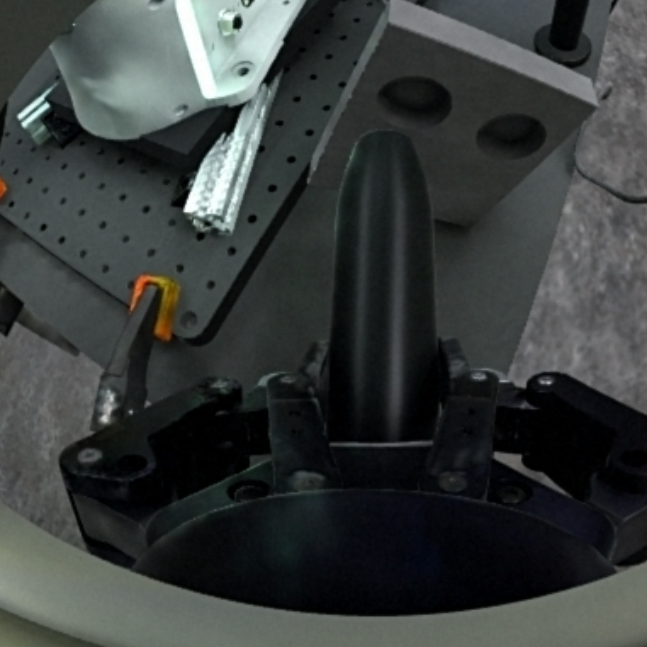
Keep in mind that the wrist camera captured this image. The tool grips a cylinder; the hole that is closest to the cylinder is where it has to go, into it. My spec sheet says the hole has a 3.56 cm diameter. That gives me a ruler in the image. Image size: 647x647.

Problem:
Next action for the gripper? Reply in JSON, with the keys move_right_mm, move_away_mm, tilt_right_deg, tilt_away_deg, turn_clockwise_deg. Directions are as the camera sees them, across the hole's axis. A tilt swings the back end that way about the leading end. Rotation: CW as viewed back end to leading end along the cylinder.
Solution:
{"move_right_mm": 11.9, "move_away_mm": 0.5, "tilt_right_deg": -4, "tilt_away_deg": -6, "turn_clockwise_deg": 0}
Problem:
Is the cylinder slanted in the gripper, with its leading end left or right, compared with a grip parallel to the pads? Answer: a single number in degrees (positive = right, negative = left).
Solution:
1
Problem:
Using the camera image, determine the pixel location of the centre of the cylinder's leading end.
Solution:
[384, 143]
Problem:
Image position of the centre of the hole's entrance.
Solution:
[413, 104]
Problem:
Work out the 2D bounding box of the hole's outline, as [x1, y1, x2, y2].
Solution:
[375, 75, 452, 129]
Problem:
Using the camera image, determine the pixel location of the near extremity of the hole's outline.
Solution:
[416, 75]
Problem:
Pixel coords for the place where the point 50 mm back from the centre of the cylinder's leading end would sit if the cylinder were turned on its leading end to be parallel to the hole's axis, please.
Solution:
[376, 246]
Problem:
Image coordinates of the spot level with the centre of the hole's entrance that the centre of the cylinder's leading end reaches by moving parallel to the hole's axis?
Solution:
[388, 101]
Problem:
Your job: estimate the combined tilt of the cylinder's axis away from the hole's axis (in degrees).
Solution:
7°
